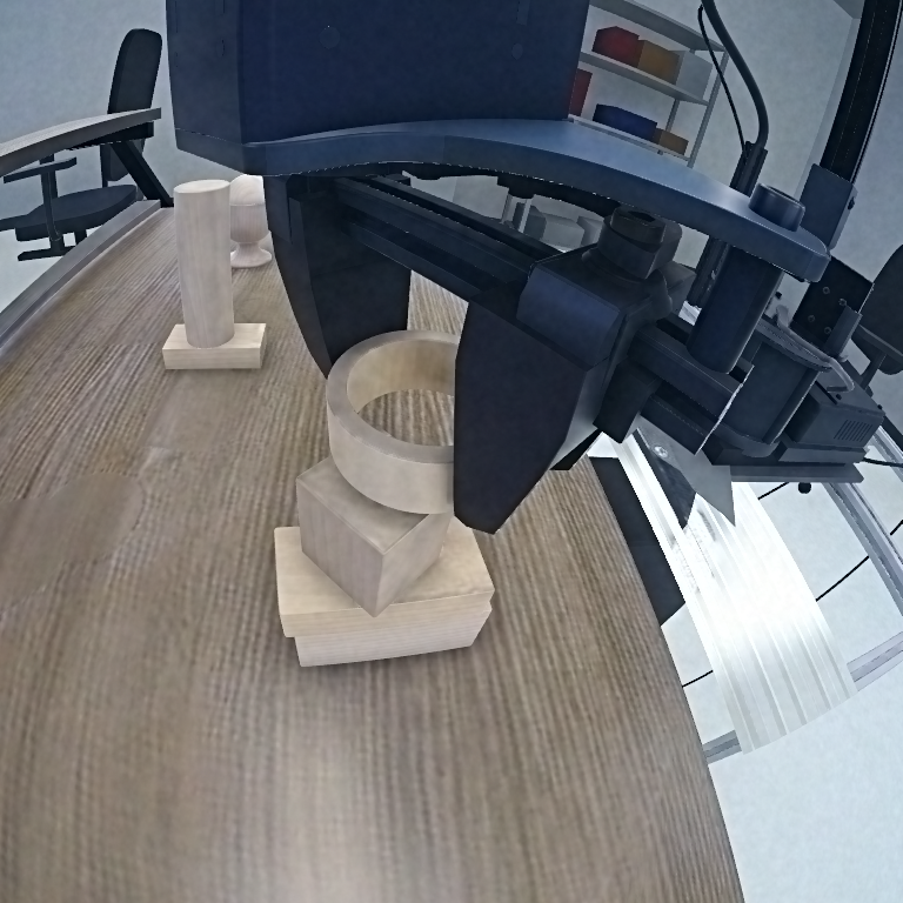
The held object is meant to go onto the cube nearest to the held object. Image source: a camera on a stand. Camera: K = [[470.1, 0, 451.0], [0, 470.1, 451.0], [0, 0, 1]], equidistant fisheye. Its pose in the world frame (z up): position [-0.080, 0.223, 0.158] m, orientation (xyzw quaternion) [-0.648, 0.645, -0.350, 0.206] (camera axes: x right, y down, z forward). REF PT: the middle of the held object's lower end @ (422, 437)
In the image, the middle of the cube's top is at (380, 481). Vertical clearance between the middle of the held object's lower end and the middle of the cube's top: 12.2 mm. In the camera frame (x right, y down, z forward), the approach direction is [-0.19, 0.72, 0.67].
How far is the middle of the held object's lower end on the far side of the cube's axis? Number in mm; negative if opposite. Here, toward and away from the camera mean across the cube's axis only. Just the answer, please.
3.8

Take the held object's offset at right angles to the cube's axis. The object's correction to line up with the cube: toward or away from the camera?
Toward

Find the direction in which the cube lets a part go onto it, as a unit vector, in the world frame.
[0.00, 0.00, -1.00]

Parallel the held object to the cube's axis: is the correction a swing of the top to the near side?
No

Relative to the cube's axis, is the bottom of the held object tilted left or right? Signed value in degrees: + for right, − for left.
3

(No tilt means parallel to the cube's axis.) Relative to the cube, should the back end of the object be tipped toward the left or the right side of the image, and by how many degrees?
Toward the right side, 3 degrees

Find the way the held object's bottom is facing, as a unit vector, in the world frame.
[0.06, -0.06, -1.00]

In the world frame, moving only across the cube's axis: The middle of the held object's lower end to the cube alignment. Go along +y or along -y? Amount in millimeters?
+y, 8.3 mm

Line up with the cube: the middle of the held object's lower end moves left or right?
Left

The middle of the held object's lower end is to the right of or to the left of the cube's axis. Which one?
Right

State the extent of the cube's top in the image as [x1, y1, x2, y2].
[292, 423, 466, 555]

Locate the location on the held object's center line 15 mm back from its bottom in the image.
(428, 385)

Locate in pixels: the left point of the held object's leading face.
(330, 426)

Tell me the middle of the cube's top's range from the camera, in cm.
11.0 cm

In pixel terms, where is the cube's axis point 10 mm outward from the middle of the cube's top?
(383, 450)

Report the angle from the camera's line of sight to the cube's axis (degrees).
43°

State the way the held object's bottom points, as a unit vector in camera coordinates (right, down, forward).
[-0.13, 0.68, 0.72]

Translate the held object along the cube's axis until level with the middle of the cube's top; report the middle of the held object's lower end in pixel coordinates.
(414, 474)
